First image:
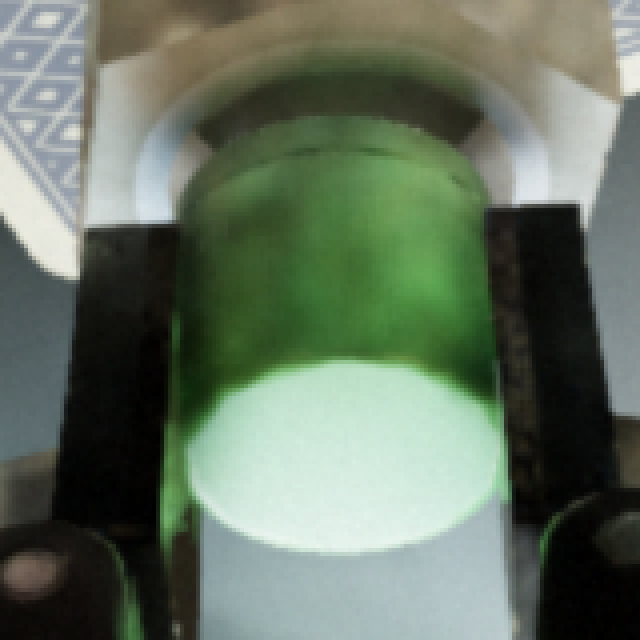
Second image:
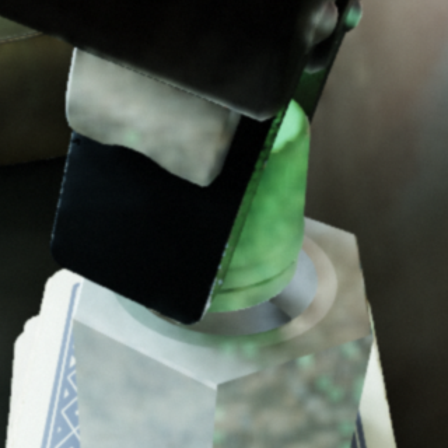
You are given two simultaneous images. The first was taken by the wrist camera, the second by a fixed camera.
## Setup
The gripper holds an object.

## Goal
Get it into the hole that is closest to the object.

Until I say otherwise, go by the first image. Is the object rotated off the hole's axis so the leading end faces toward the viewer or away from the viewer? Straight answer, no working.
Toward
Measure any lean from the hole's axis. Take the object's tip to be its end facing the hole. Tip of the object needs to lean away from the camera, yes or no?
Yes
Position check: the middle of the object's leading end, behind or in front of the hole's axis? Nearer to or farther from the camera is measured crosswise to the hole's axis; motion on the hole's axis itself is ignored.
Behind
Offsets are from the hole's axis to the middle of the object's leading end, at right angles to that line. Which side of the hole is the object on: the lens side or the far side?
the far side
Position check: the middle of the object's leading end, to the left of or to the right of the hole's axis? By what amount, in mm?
Left, 1 mm
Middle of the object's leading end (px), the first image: [334, 226]
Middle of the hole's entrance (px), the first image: [342, 191]
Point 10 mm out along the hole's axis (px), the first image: [346, 287]
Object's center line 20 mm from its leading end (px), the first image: [342, 431]
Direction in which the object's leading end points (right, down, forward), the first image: [-0.02, -0.76, 0.65]
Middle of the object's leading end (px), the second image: [207, 257]
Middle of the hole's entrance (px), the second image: [221, 272]
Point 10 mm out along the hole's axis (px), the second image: [225, 214]
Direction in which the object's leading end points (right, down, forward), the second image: [0.07, 0.81, 0.58]
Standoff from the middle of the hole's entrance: 1 mm
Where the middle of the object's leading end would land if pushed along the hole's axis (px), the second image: [207, 264]
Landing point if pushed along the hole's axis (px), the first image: [333, 214]
